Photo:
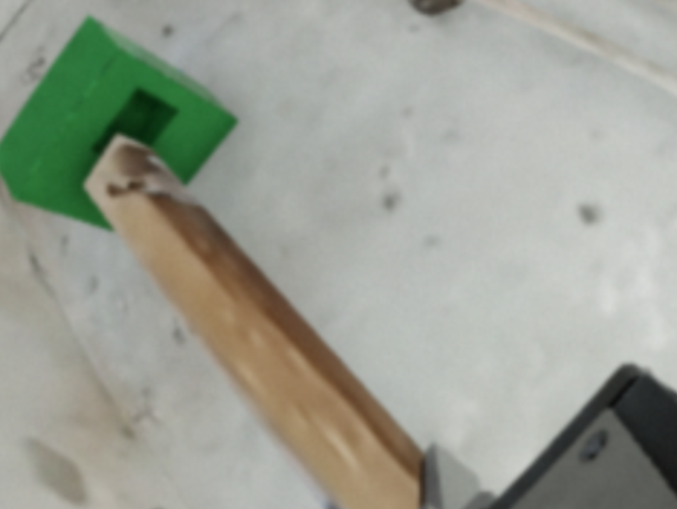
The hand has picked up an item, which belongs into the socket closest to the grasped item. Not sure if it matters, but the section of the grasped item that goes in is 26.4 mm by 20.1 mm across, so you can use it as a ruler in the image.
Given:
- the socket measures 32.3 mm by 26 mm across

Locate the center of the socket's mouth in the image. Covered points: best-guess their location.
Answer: (135,129)
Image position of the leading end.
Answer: (117,166)
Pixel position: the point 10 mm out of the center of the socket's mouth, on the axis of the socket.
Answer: (145,142)
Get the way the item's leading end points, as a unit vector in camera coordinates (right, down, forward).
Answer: [-0.56, -0.67, 0.49]
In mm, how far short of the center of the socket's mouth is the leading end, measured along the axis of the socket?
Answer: 3 mm
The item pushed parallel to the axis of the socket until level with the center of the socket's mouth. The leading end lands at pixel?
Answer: (114,162)
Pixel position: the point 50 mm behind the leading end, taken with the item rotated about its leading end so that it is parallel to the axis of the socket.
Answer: (171,240)
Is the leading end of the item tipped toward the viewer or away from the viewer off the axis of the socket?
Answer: away
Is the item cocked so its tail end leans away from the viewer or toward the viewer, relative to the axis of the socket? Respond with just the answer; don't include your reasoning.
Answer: toward
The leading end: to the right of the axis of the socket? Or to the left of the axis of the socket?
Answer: left
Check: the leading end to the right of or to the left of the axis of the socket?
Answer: left
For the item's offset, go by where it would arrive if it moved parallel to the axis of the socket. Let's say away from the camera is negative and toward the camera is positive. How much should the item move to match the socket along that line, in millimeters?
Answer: +7 mm
